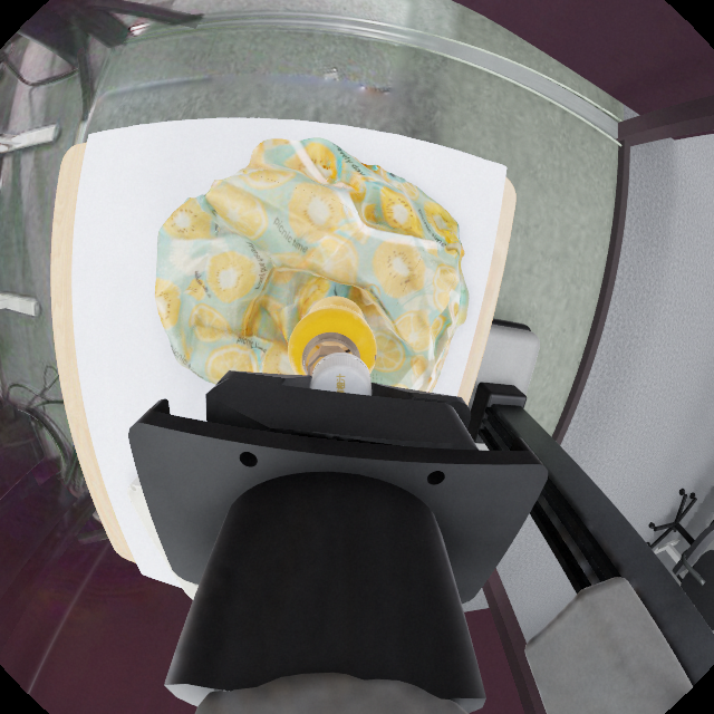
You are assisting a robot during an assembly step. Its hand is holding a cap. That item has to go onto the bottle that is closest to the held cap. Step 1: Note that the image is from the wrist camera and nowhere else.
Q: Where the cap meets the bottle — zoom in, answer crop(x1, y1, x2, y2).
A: crop(270, 310, 390, 430)
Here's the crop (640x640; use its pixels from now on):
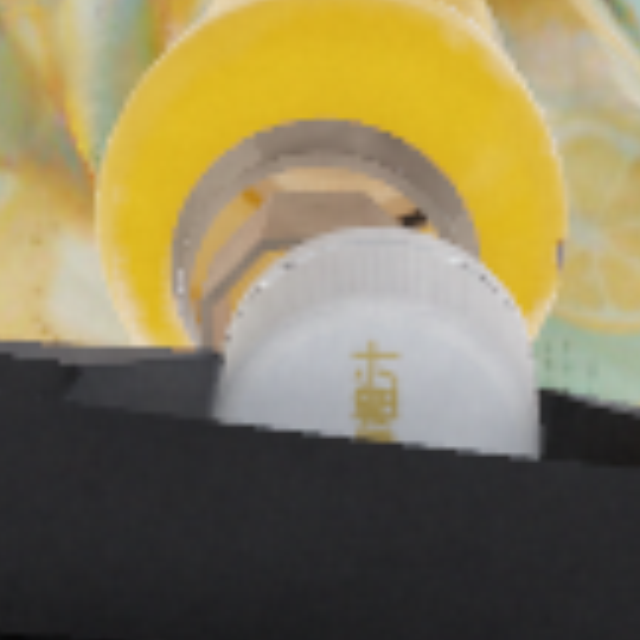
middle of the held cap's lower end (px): [377, 374]
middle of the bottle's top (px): [315, 347]
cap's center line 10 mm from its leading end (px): [376, 417]
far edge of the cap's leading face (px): [366, 512]
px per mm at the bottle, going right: 9.6
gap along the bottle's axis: 7.3 mm
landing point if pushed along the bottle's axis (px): [378, 347]
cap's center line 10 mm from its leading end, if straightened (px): [376, 414]
